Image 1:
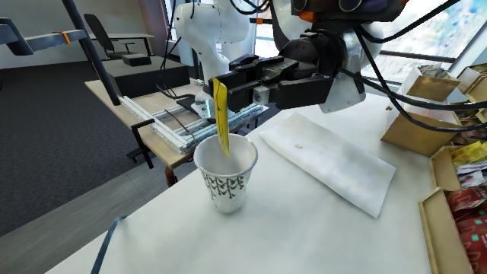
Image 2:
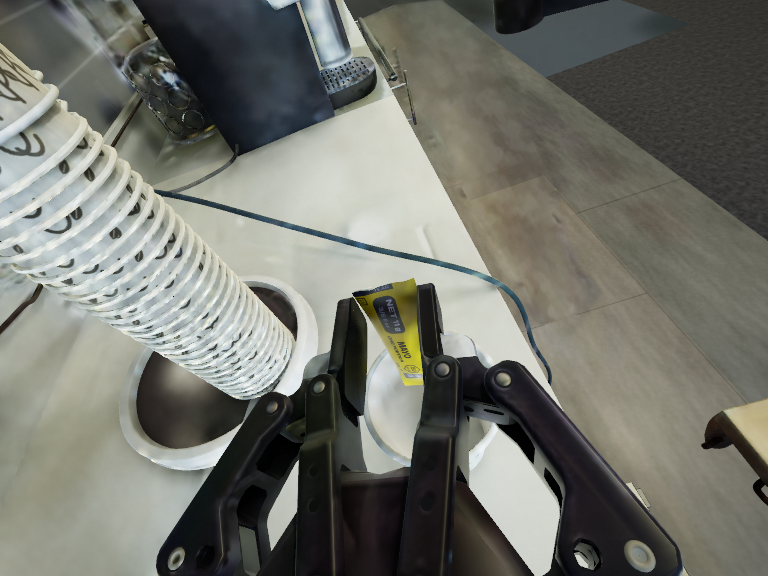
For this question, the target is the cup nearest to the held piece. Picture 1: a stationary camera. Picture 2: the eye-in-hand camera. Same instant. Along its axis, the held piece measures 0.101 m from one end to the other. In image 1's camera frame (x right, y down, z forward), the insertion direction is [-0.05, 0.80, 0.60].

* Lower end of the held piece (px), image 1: (224, 152)
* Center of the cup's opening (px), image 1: (226, 151)
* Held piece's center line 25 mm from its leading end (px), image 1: (223, 139)
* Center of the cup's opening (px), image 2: (429, 391)
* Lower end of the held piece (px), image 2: (427, 384)
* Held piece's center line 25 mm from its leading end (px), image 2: (419, 365)
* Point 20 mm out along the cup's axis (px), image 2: (424, 378)
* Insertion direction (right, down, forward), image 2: [0.26, 0.59, 0.76]
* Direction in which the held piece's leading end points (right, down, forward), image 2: [0.29, 0.63, 0.72]
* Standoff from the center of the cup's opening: 0.8 mm
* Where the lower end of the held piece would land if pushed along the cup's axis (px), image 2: (427, 384)
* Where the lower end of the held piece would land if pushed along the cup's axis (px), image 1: (224, 153)
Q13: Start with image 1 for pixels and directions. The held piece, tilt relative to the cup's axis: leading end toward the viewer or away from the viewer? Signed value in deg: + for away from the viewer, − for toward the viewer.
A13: 3
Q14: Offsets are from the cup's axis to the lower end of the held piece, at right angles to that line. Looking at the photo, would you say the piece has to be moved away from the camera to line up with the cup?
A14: Yes
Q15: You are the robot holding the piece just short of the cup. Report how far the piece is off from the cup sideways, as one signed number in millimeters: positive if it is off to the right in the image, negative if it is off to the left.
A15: -3.2 mm
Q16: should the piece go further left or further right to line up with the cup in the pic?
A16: further right
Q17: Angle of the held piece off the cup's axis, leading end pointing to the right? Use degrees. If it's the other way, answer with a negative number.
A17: 2
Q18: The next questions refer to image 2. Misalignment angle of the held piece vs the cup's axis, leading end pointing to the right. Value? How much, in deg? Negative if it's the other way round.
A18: 1
